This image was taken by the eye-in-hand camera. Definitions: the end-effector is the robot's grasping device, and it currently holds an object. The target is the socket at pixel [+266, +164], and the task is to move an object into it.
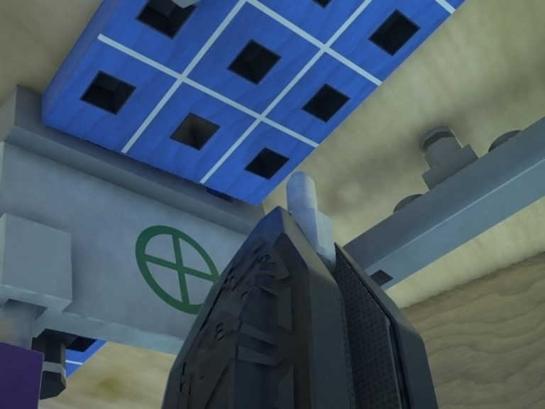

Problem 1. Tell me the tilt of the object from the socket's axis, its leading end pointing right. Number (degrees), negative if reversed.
10
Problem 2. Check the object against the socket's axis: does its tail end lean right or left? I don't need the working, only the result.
left
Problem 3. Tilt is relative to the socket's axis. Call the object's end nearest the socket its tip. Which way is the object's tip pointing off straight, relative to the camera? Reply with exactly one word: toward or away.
away
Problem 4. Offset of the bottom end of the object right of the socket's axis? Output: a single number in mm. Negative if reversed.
6
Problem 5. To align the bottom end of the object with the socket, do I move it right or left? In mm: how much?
left, 6 mm
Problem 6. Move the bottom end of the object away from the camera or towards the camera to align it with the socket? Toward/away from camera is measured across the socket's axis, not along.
away
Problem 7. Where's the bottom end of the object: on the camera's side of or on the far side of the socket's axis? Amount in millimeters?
camera's side, 8 mm
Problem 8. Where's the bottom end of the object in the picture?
(299, 177)
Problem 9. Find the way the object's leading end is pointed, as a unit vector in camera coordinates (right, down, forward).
[-0.03, -0.68, 0.73]
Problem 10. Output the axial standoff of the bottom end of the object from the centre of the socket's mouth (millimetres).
15 mm
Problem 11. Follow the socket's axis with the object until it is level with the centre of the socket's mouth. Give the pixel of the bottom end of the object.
(284, 134)
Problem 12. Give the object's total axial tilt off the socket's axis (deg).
13°
